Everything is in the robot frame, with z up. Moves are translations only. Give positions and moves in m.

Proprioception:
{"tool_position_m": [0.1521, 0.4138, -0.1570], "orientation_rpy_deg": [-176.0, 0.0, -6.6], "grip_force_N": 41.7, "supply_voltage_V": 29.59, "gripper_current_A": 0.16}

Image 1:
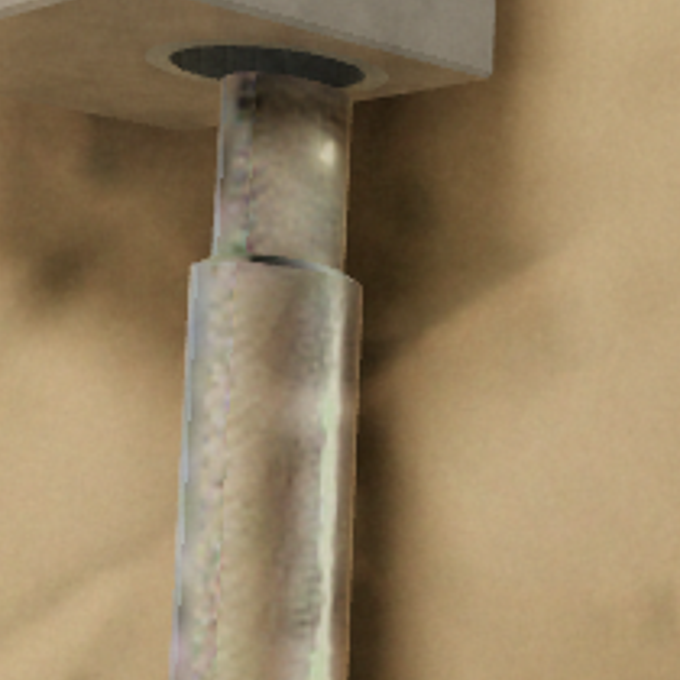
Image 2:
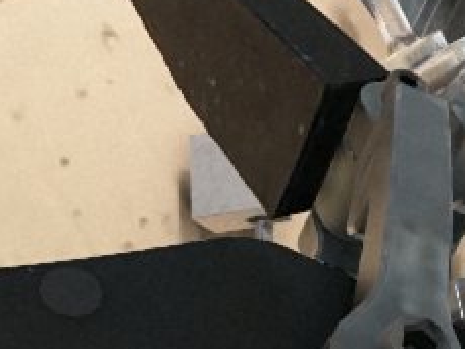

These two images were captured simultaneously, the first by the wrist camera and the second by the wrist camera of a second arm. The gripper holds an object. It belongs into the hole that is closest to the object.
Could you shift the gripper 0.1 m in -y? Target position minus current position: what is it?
[0.0000, -0.1000, 0.0000]
